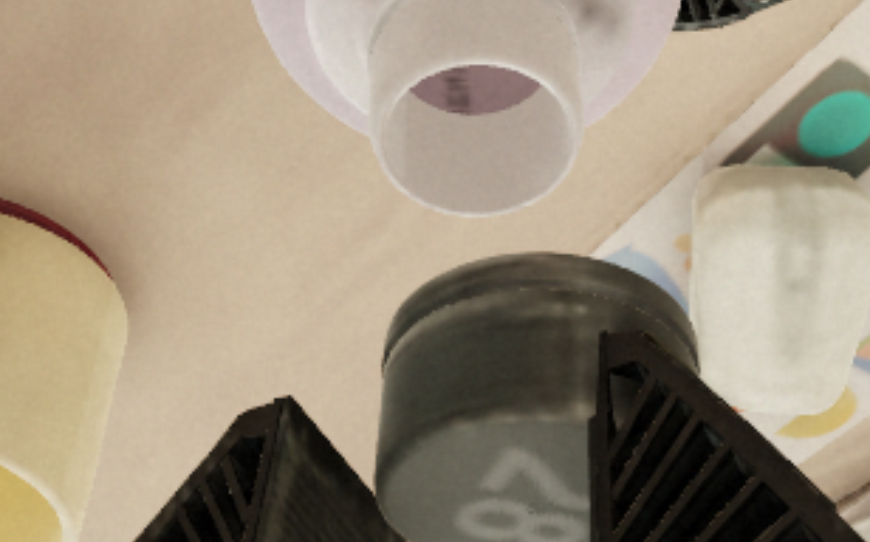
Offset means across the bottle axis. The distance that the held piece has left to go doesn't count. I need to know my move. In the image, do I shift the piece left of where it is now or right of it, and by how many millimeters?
Left of it, 5 mm
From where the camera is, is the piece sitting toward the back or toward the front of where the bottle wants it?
back
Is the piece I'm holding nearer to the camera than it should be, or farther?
It's farther than it should be.
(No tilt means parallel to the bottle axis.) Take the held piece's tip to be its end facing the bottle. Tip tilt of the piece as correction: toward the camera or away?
As correction, the tip should be tilted 4° away from the camera.
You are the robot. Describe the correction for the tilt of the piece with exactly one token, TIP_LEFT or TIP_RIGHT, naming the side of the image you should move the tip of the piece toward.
TIP_LEFT
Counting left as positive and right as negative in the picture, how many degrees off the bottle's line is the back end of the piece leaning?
5°
